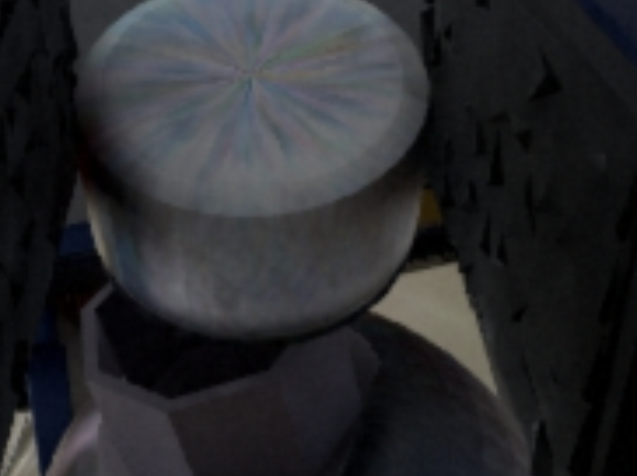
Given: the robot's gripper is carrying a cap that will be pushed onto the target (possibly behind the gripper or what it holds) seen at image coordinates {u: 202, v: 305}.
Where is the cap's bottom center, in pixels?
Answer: (254, 212)
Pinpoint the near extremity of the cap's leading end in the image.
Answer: (293, 345)
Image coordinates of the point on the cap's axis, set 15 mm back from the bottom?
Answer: (250, 103)
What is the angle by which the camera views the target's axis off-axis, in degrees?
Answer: 49.7°
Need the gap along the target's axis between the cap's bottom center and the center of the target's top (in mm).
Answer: 5.1 mm
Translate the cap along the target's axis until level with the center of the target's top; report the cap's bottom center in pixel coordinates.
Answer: (265, 251)
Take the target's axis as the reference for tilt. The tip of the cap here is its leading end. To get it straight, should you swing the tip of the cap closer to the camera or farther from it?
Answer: closer
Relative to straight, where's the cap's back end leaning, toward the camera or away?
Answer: It's leaning toward the camera.
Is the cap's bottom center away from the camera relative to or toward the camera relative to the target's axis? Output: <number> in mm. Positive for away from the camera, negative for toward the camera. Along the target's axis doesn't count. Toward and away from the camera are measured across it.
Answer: 5.3
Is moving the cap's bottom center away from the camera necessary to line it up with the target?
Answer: no
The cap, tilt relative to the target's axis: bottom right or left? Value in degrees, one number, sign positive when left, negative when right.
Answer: 8.0
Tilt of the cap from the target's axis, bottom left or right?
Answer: left
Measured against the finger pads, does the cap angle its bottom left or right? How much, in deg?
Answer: right, 1.4°
